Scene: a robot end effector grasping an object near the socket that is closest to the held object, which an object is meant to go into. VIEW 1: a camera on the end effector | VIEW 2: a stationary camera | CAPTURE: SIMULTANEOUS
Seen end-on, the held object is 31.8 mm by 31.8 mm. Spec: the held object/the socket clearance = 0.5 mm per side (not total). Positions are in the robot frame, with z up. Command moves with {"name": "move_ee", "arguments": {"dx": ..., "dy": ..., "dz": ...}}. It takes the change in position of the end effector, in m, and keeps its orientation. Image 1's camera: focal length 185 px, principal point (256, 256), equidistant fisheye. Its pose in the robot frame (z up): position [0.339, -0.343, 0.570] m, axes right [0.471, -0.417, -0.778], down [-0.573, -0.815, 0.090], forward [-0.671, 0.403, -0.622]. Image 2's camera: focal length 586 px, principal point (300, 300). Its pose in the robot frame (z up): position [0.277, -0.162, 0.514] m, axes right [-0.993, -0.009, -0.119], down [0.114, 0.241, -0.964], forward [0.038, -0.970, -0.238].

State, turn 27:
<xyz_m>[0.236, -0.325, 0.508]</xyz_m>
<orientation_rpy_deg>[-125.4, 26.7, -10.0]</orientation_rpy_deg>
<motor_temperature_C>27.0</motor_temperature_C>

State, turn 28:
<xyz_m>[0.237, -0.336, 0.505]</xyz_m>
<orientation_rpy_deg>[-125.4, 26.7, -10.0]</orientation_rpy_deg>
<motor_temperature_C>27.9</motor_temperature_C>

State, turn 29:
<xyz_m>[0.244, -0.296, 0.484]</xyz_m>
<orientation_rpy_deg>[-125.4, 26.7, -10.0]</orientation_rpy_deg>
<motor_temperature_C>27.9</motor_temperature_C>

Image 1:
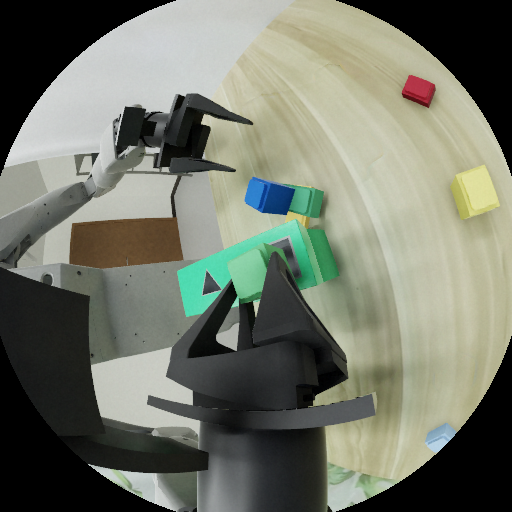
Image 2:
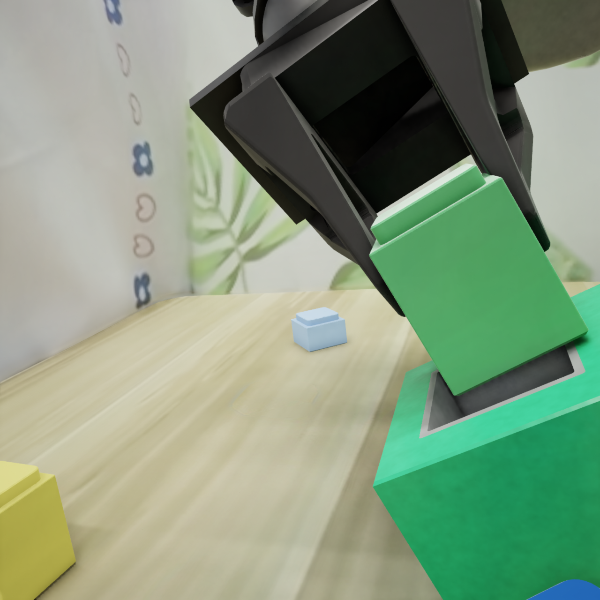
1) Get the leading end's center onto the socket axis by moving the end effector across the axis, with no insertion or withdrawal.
{"name": "move_ee", "arguments": {"dx": 0.007, "dy": 0.007, "dz": -0.002}}
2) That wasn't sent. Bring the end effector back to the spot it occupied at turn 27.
{"name": "move_ee", "arguments": {"dx": -0.008, "dy": -0.029, "dz": 0.024}}
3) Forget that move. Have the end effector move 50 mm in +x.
{"name": "move_ee", "arguments": {"dx": 0.050, "dy": 0.000, "dz": 0.000}}
